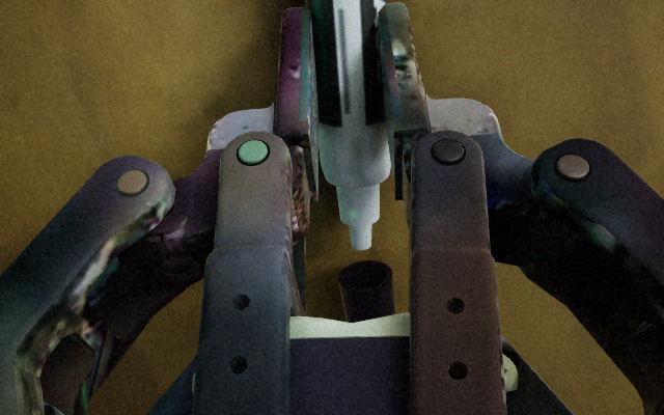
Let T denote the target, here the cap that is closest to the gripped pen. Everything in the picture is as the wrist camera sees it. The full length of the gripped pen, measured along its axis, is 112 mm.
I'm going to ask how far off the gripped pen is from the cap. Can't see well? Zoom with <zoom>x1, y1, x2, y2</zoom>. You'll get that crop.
<zoom>270, 150, 470, 350</zoom>
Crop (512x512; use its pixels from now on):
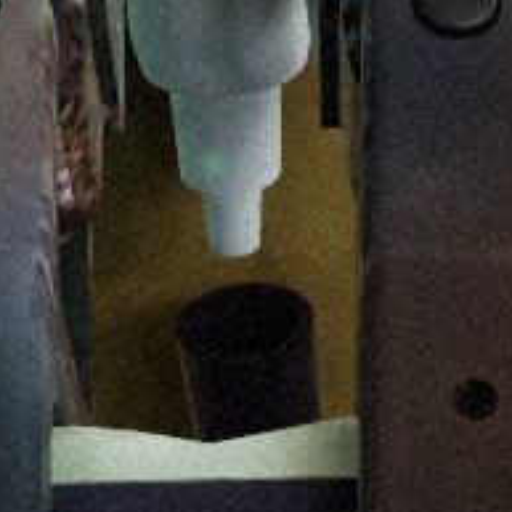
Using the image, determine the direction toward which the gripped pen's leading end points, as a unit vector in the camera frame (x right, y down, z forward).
[0.07, 0.88, 0.48]
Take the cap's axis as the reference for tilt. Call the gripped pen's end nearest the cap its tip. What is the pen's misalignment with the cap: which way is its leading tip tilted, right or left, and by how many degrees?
Left, 4 degrees
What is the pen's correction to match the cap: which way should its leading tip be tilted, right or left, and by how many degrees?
Right, 4 degrees
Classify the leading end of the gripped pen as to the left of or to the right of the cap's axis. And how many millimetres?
0.2 mm right
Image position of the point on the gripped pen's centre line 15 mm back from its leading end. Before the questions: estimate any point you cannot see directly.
(226, 109)
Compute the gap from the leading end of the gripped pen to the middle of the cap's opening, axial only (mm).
9.4
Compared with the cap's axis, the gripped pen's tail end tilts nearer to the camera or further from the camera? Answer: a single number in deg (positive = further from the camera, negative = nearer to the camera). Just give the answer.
-1
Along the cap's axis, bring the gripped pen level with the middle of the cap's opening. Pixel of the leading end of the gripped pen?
(245, 321)
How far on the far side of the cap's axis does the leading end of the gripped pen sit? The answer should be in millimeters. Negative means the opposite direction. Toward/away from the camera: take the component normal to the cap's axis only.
-0.1
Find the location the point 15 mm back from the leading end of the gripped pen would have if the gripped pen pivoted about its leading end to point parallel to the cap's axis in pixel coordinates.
(216, 110)
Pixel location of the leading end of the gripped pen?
(234, 243)
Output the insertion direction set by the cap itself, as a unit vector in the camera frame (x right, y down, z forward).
[0.14, 0.88, 0.46]
